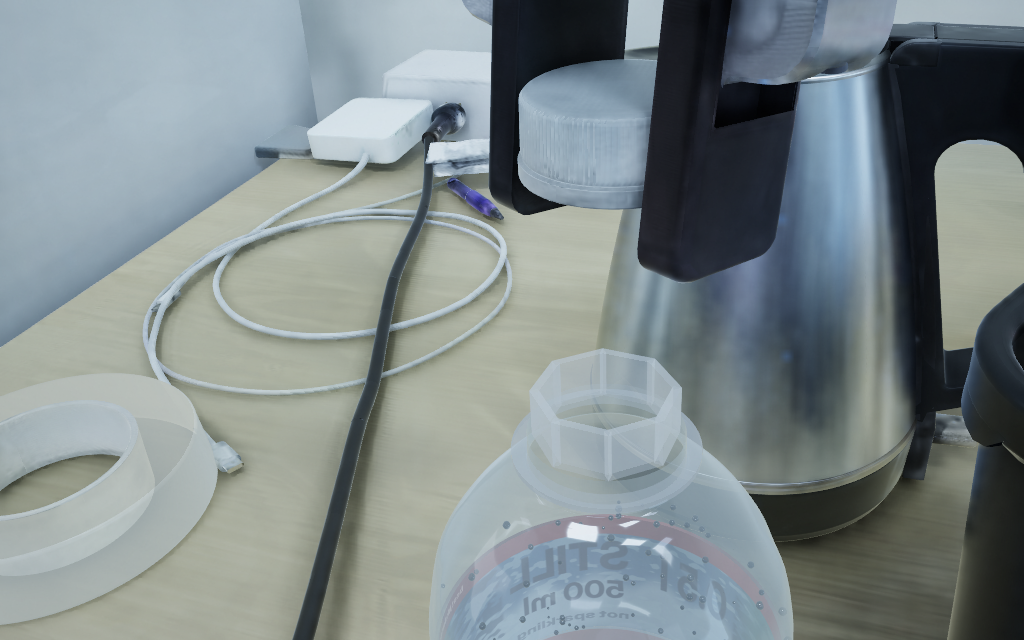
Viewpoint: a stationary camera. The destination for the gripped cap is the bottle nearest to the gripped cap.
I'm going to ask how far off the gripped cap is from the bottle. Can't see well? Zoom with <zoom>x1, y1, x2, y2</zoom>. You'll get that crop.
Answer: <zoom>390, 60, 880, 550</zoom>
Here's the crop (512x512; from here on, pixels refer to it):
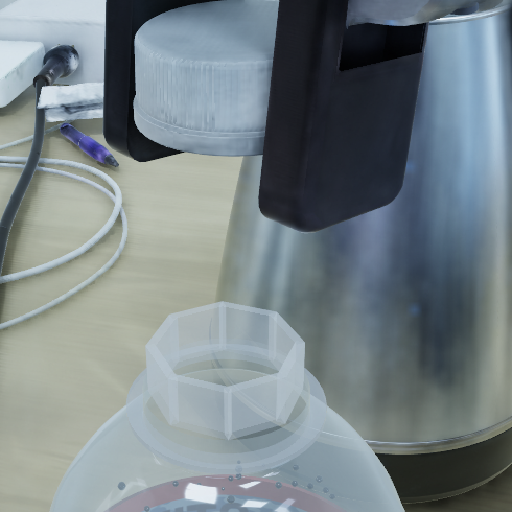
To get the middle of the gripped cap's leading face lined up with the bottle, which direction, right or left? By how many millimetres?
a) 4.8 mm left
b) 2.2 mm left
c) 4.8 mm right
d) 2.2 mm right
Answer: b
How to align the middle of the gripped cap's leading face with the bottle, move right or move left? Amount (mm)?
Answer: 2.2 mm left
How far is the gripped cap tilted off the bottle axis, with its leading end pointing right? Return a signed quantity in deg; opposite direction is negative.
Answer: 0
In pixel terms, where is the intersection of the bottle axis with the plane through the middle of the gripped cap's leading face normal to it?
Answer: (222, 135)
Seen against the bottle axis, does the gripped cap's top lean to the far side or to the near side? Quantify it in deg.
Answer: 0 degrees
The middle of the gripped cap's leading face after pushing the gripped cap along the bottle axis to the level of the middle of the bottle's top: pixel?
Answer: (239, 316)
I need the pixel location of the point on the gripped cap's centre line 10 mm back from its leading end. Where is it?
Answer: (238, 42)
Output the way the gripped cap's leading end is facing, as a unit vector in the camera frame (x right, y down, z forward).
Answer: [0.07, 0.86, 0.51]
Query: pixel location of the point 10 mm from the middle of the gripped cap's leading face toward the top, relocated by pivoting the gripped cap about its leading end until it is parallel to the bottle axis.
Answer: (238, 42)
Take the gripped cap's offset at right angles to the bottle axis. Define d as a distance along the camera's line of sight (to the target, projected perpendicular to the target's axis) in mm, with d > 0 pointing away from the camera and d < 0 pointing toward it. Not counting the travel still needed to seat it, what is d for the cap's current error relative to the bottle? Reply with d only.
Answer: 7.3
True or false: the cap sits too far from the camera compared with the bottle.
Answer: True
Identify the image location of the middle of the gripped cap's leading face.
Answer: (238, 114)
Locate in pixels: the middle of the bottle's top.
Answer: (224, 343)
